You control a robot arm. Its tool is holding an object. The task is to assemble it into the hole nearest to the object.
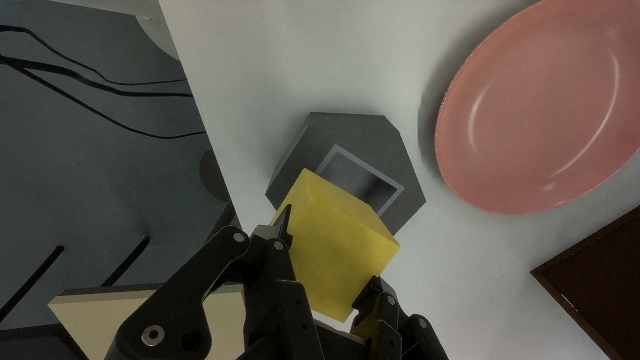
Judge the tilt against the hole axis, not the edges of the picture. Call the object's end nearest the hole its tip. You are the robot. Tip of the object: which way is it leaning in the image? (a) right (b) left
b

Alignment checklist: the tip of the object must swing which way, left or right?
right

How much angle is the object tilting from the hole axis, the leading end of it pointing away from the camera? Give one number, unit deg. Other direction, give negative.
9

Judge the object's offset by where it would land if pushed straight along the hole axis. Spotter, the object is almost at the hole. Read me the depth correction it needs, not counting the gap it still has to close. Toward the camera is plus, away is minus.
-5.1 mm

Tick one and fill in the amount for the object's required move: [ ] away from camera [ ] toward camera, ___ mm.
Away from camera, 5.1 mm

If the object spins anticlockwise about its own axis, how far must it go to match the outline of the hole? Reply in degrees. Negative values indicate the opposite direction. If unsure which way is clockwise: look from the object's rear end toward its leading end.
0

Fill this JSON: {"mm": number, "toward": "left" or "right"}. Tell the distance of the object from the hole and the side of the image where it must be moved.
{"mm": 24.9, "toward": "right"}

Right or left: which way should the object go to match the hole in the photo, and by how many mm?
Right, 24.9 mm
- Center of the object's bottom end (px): (317, 218)
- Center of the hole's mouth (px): (346, 198)
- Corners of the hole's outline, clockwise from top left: (336, 151), (397, 189), (354, 238), (296, 207)
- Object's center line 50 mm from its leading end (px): (325, 254)
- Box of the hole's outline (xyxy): [296, 151, 397, 238]
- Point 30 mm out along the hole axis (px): (349, 217)
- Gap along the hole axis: 36.0 mm
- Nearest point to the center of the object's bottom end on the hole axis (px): (350, 221)
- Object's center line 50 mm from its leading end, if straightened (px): (316, 266)
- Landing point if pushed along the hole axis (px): (317, 195)
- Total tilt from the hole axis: 12 degrees
